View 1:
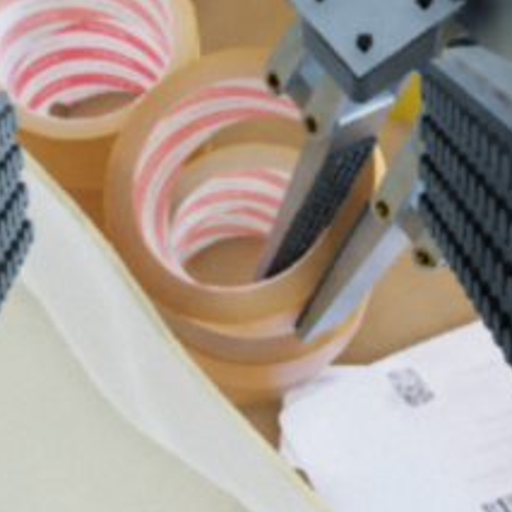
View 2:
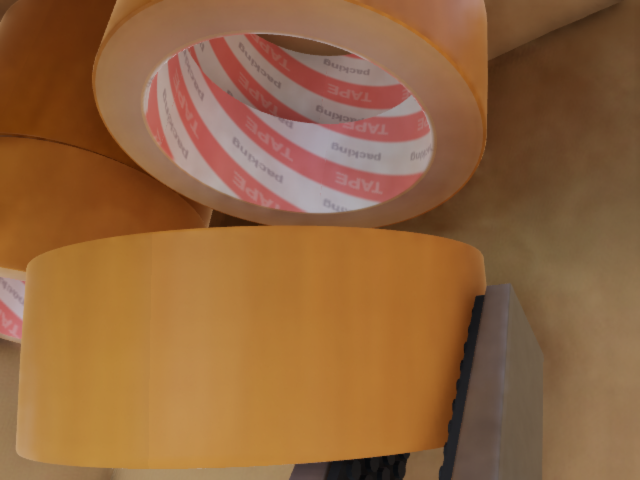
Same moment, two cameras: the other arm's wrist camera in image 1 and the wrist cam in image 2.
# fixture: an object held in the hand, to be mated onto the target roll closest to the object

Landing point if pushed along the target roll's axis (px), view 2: (287, 138)
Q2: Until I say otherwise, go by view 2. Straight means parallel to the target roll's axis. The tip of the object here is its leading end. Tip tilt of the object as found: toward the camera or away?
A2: As found, the tip is tilted 14° toward the camera.
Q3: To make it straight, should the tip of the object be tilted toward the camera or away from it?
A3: The tip should be tilted 14° away from the camera.
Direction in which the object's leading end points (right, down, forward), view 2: [-0.04, -0.98, 0.20]
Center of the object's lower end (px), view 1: (259, 209)
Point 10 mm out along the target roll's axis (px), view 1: (255, 240)
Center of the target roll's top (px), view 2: (288, 141)
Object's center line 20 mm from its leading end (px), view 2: (265, 359)
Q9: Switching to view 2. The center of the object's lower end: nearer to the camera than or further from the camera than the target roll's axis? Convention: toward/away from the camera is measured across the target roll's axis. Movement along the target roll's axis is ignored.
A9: Nearer
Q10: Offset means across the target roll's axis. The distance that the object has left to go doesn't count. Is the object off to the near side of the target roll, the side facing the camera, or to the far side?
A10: near
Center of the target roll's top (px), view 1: (255, 250)
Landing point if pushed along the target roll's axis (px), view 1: (258, 249)
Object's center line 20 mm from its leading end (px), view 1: (245, 195)
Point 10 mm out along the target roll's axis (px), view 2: (282, 173)
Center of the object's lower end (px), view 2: (263, 272)
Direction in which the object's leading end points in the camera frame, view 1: [0.32, 0.10, 0.94]
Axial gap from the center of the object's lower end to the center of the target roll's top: 38.8 mm
